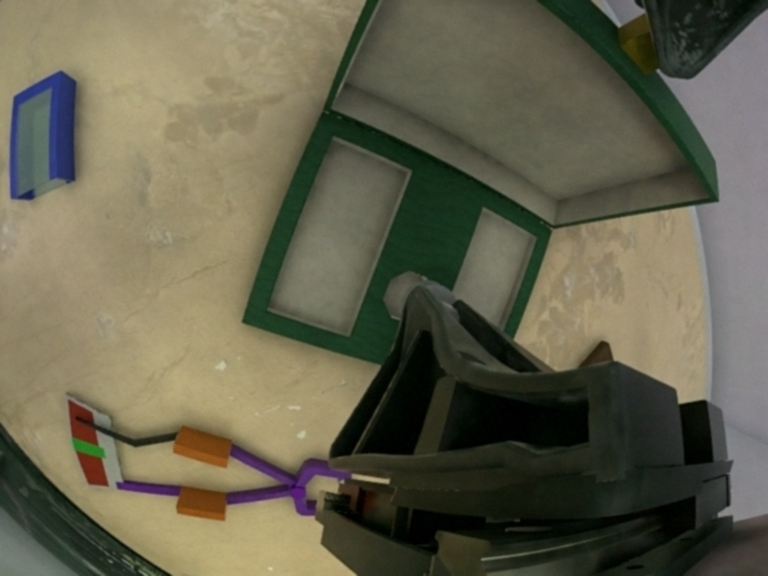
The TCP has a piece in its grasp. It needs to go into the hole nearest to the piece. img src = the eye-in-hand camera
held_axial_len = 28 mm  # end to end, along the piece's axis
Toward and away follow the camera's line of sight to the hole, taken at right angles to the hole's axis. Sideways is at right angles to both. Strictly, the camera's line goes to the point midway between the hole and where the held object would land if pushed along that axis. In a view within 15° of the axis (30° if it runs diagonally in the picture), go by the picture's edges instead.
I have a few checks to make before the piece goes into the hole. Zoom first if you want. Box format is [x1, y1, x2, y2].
[370, 240, 480, 350]
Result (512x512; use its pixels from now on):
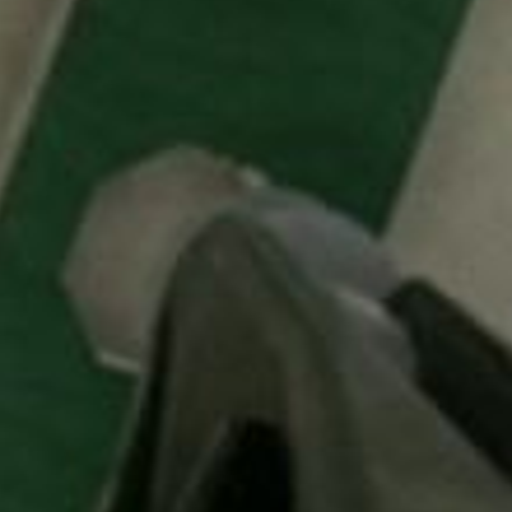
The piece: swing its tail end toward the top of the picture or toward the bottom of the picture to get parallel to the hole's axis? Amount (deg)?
up, 5°
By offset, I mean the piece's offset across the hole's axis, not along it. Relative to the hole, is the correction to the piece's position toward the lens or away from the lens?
Away from the lens
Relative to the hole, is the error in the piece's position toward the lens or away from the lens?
Toward the lens
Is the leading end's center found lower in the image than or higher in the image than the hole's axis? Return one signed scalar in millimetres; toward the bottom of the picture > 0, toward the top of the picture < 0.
0
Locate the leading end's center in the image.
x=253, y=305
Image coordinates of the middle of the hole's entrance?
x=184, y=268
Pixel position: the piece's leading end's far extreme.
x=347, y=358
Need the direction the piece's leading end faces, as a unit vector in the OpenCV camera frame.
[-0.20, -0.22, 0.96]
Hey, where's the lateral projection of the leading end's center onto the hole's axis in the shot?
x=281, y=322
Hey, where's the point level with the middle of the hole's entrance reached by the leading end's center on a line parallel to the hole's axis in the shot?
x=159, y=254
